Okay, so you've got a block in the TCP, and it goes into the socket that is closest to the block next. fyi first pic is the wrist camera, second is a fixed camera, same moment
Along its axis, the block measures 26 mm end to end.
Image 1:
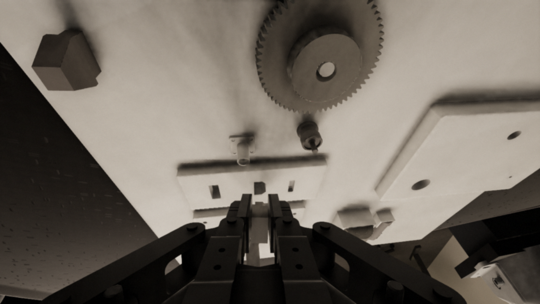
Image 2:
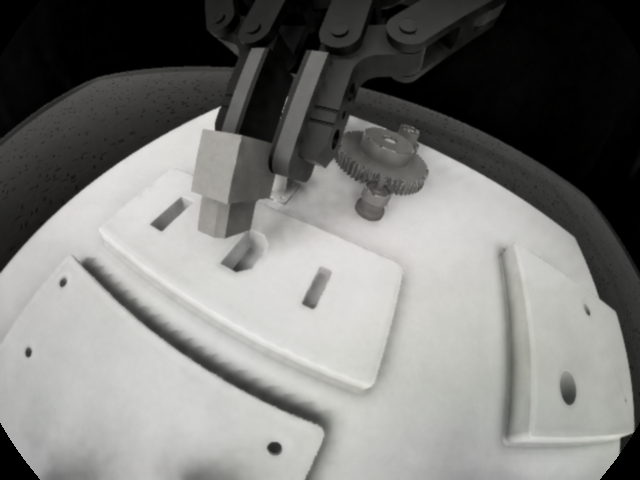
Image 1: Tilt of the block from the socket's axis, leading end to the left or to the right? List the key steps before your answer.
Leading end at (259, 210)
20 mm back along its center line: (259, 225)
If it were straight, that would be at (262, 234)
The difference has a component of 1.7 px to the left
At about 1.36 px/mm, that's 1.7 / 1.36 = 1.2 mm
Its tail end leans asin(1.2 / 20) = 3° that way, so its leading end points to the right
Answer: right

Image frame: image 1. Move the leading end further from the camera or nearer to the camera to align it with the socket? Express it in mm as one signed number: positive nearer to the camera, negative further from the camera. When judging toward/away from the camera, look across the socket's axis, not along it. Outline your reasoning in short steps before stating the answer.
Image 1: leading end at (259, 210), socket at (260, 188)
Image 2: leading end at (227, 229), socket at (247, 250)
Let g be the gap along the axis, d the offset away from image 1's camera, and s the offset to the right in image 1
s ≈ -2.1 mm
In image 1 it looks 17.9 mm out along the axis: 0.83 g + 0.56 d = 17.9
In image 2 it looks 6.3 mm out along the axis: 0.62 g - 0.67 d - 0.4 s = 6.3
Solving: g = 16.7 mm, d = 7.3 mm
Answer: 7.3

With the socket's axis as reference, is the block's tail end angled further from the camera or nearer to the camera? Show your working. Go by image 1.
If it were straight, the block would be seen about 61° from end-on
It's seen about 31° from end-on
Its tail end leans 61 - 31 = 30° nearer to the camera, so its leading end points further from the camera
Answer: nearer

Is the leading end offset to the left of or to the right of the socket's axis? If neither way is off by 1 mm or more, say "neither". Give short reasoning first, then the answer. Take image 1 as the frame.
Leading end at (259, 210), socket at (260, 188)
Gap along the axis ≈ 16.7 mm
Pushed straight in, it lands at (258, 193)
Its miss has a component of 2.5 px to the left
Scale that way ≈ 1.17 px/mm
Offset = 2.5 / 1.17 = 2.1 mm
Answer: left
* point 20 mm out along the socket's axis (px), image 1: (262, 209)
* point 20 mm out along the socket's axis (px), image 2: (246, 207)
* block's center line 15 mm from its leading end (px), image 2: (236, 177)
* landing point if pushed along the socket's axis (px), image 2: (231, 263)
